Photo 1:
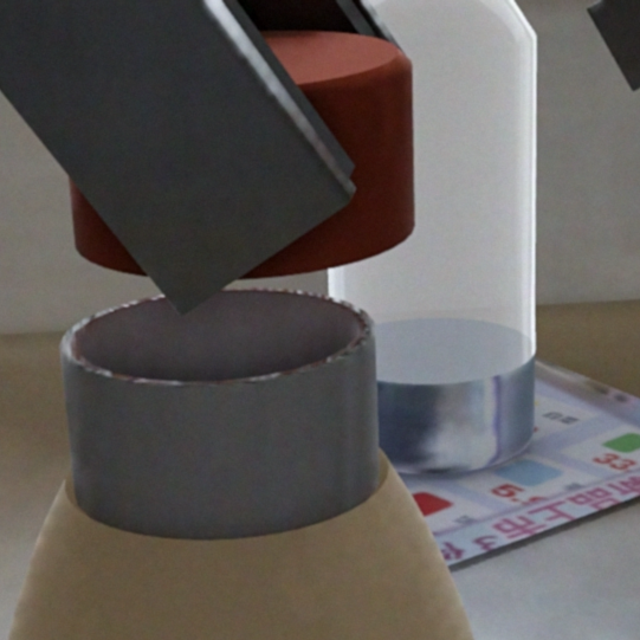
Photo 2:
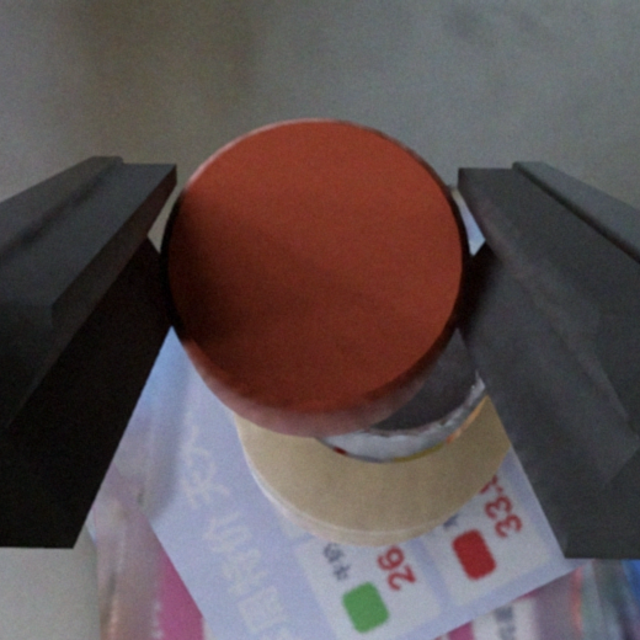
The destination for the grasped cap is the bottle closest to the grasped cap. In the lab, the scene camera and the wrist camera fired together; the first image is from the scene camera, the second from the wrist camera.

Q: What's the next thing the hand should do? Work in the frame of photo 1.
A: Shift the grasped cap 3.9 mm left and 11.3 mm towards the camera. Then guide it straight on.
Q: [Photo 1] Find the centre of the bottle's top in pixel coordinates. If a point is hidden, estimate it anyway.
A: (216, 333)
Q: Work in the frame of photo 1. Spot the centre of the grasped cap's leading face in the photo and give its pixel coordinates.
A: (243, 230)
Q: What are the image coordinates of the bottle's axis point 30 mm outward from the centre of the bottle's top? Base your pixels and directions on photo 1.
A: (198, 67)
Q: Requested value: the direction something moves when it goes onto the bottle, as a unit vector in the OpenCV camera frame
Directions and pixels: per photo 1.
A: [0.07, 0.92, 0.38]
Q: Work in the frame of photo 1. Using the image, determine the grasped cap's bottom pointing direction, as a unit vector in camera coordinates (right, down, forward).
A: [0.06, 0.92, 0.38]
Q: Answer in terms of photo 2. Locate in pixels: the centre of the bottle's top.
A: (390, 329)
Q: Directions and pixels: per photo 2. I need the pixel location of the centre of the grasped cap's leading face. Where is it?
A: (314, 303)
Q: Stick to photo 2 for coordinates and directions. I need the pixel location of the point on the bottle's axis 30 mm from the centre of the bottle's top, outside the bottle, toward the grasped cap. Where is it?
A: (408, 266)
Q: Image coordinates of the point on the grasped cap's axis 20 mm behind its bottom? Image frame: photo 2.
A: (314, 257)
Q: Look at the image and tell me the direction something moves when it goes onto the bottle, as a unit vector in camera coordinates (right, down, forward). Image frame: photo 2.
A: [0.04, 0.19, 0.98]
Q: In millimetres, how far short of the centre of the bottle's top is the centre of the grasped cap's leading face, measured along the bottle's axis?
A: 8.8 mm
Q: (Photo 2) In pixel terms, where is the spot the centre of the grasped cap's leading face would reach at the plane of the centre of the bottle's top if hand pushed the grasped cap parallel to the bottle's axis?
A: (314, 320)
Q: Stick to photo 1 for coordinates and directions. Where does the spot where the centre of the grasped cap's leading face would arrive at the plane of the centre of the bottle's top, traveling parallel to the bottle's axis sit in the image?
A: (248, 301)
